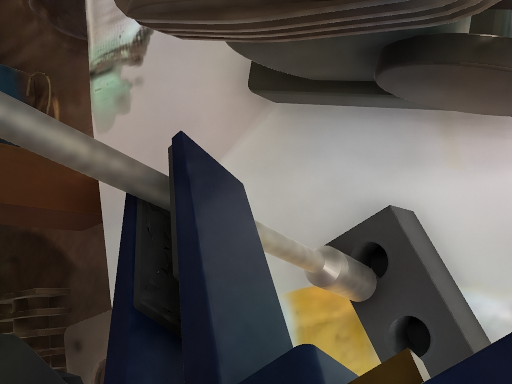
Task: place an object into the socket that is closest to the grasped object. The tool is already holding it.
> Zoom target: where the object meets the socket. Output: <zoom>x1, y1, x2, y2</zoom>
<zoom>310, 220, 440, 350</zoom>
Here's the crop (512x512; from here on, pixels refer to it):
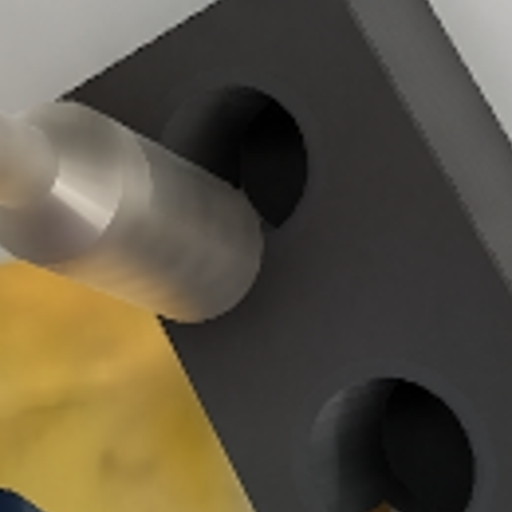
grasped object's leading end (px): (193, 248)
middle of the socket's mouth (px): (231, 163)
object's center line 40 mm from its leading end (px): (28, 175)
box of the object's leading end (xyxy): [125, 175, 264, 323]
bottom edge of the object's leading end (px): (192, 323)
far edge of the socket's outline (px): (156, 167)
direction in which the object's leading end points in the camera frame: [0.56, 0.31, 0.77]
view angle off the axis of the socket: 21 degrees
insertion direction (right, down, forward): [0.54, 0.11, 0.83]
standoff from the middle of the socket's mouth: 5.3 mm
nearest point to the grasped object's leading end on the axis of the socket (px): (214, 163)
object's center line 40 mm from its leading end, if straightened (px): (37, 261)
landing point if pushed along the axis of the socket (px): (211, 246)

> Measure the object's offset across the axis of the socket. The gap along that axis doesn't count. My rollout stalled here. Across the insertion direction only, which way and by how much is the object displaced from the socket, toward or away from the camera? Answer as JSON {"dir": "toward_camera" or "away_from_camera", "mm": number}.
{"dir": "away_from_camera", "mm": 3.1}

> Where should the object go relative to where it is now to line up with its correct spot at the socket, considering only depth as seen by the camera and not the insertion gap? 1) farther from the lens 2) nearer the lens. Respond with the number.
2

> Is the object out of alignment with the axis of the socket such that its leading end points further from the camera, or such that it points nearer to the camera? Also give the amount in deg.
nearer, 1 degree

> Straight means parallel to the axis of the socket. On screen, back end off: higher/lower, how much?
Higher, 12°

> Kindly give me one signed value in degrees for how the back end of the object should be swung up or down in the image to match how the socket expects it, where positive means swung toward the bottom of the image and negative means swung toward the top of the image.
+12°
